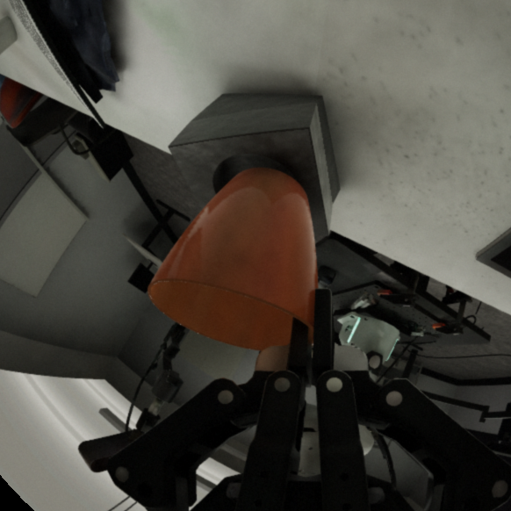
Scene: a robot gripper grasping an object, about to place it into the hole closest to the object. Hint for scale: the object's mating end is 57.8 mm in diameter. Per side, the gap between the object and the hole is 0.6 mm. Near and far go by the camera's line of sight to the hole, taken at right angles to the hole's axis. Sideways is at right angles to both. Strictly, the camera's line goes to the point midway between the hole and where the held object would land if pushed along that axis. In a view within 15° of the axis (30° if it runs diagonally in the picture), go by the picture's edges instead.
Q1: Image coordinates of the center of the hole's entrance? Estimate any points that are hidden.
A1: (256, 192)
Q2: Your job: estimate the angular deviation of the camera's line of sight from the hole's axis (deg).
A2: 46°
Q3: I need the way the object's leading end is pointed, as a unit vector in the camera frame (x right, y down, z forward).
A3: [0.14, -0.73, 0.67]
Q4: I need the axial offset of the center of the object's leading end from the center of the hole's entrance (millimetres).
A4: 6.9 mm
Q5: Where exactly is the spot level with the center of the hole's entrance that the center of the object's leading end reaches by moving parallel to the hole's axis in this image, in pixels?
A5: (270, 191)
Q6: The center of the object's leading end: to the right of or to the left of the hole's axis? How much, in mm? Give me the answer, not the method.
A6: right, 8.3 mm
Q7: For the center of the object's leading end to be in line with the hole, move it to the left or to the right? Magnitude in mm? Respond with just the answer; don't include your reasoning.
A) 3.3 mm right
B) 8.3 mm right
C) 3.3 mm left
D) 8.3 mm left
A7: D
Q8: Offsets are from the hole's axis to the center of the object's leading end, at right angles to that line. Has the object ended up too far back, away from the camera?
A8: No
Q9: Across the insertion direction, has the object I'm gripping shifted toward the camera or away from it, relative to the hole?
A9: It has shifted toward the camera.
